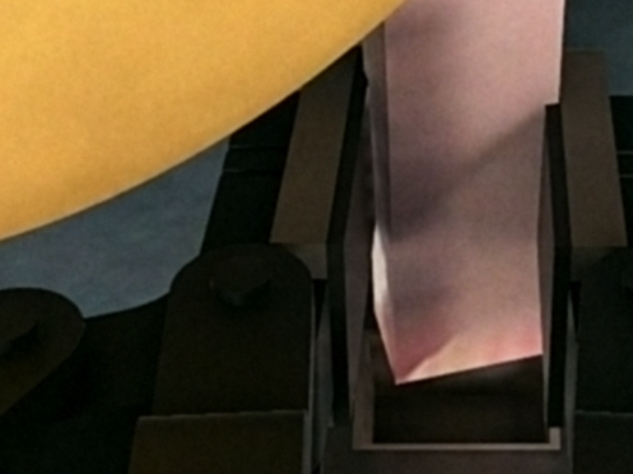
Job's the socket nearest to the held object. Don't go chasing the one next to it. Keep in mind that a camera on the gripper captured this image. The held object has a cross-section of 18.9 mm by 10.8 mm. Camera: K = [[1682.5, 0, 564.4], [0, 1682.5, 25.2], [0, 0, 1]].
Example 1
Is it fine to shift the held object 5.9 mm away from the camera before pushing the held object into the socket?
No. That move goes the wrong way. Swing the held object's rear end 5° towards the camera, pivoting on its leading end. Twist it 16° clockwise, as seen from its rear end. Move the held object 5.9 mm towards the camera. Then slide it straight in.
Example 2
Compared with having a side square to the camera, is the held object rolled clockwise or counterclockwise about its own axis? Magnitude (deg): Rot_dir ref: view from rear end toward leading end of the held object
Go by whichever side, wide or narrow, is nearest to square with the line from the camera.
16° counterclockwise
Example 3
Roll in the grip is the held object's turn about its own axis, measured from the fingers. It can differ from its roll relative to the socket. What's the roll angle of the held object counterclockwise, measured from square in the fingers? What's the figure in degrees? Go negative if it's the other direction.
16
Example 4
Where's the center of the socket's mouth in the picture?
[457, 388]
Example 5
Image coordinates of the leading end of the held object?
[460, 334]
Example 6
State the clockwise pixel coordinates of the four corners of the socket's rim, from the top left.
[367, 335], [548, 335], [550, 443], [360, 444]
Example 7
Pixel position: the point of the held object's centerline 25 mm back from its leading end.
[462, 209]
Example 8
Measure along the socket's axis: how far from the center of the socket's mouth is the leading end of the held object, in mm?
2.7 mm
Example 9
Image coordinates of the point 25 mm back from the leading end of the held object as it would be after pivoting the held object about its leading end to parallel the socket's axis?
[457, 226]
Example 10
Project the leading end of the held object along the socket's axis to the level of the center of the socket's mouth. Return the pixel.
[460, 344]
